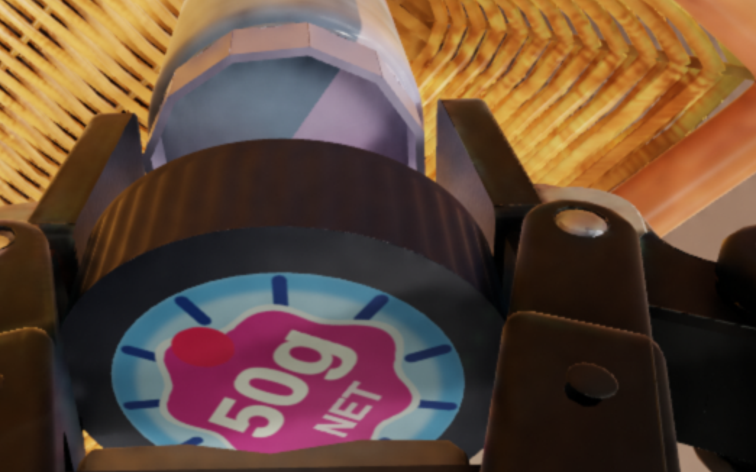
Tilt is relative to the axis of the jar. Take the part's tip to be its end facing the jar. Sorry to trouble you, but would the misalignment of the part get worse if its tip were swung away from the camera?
No
